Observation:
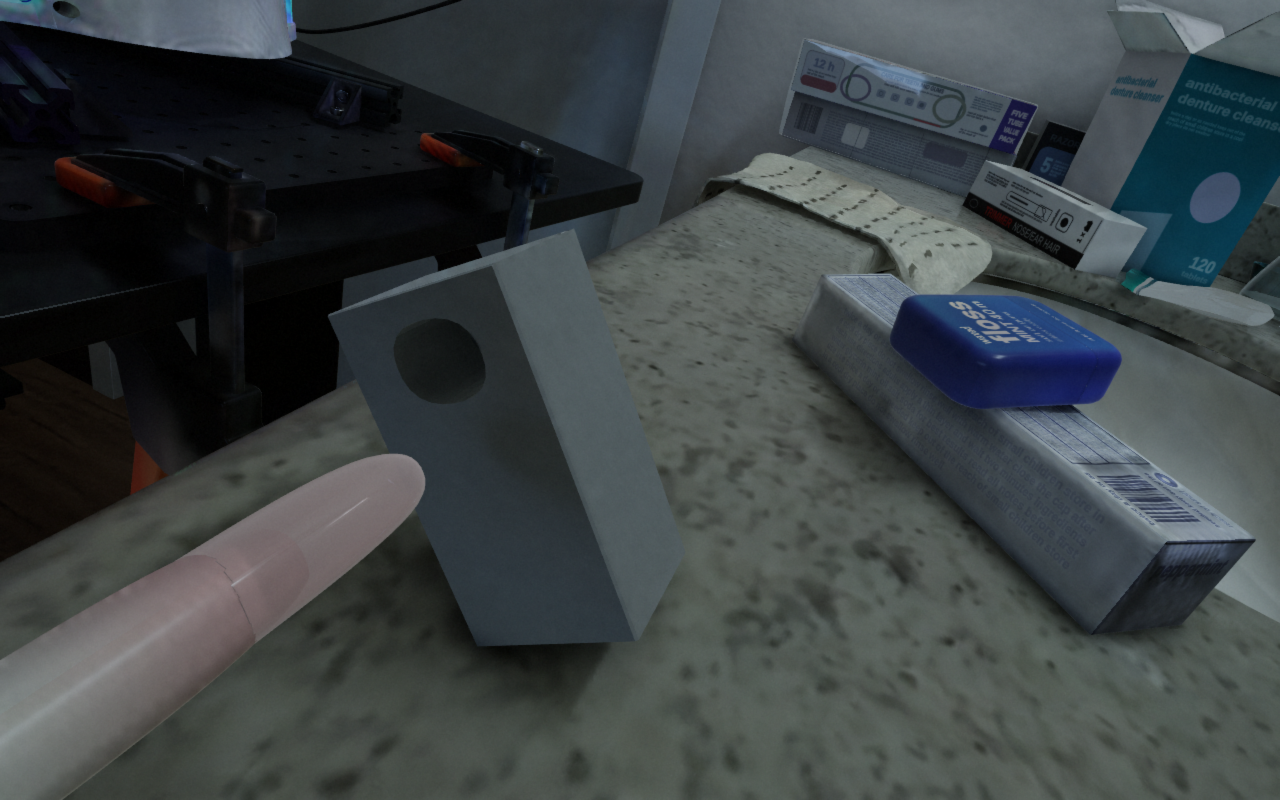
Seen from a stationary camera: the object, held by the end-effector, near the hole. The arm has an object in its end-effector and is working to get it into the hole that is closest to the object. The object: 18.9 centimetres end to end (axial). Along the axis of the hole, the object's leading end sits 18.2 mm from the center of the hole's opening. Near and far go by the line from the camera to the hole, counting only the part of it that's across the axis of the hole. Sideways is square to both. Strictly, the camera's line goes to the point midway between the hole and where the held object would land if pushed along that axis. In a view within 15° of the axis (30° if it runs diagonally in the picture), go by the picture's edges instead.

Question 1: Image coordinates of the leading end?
(404, 472)
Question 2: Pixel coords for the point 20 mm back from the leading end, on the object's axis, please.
(275, 559)
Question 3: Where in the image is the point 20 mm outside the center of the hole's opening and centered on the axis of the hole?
(340, 419)
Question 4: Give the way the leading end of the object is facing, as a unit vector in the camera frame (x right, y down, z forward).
[0.35, -0.34, 0.87]
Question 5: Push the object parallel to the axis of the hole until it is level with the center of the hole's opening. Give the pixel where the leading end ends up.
(484, 412)
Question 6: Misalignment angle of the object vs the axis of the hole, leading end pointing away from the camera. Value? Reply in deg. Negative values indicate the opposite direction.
1
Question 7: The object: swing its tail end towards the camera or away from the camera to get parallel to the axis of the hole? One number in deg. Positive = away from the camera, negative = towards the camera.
1
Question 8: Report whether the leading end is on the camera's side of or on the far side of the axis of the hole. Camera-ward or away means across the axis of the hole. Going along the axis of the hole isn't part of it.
Camera's side
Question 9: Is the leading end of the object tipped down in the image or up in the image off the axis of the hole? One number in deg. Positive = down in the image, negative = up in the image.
2
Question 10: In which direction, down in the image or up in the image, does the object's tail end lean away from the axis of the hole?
Up
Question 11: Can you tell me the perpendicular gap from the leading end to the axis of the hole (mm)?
9
